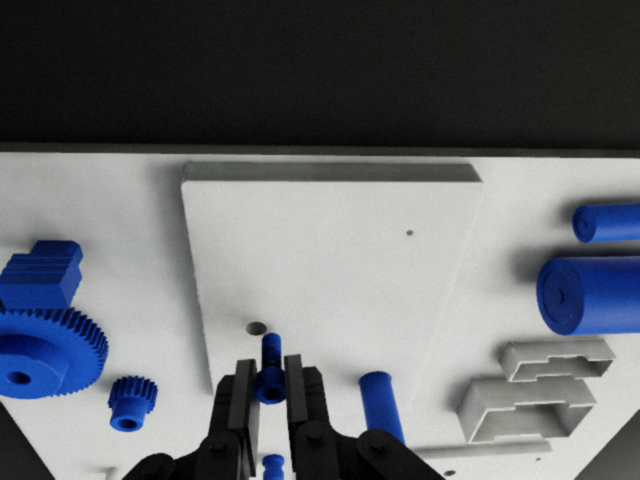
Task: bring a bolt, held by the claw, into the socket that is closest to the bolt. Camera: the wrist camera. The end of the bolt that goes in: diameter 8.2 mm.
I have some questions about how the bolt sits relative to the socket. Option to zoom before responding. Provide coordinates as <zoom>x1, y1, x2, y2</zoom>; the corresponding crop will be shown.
<zoom>240, 300, 340, 400</zoom>
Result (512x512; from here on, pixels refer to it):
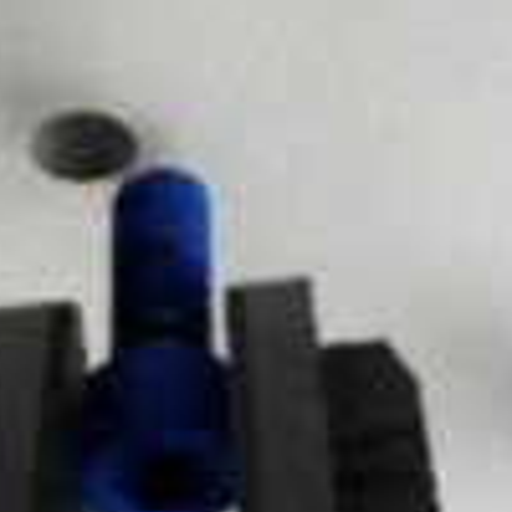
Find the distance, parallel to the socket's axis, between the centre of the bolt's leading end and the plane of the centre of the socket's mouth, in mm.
4 mm
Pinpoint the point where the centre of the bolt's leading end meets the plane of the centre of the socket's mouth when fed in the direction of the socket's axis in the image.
(159, 161)
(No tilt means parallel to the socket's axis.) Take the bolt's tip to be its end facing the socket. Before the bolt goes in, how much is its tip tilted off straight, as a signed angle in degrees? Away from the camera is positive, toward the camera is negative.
+5°
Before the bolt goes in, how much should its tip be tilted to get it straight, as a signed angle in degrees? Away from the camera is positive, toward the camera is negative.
-5°
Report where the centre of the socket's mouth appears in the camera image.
(82, 148)
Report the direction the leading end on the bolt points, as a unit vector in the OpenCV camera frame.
[-0.10, -0.56, 0.82]
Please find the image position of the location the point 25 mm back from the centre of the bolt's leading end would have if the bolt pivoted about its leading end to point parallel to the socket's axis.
(161, 465)
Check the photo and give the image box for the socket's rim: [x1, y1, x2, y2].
[29, 113, 136, 182]
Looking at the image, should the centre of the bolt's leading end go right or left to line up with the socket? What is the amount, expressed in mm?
left, 7 mm
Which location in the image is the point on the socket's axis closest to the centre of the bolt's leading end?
(81, 189)
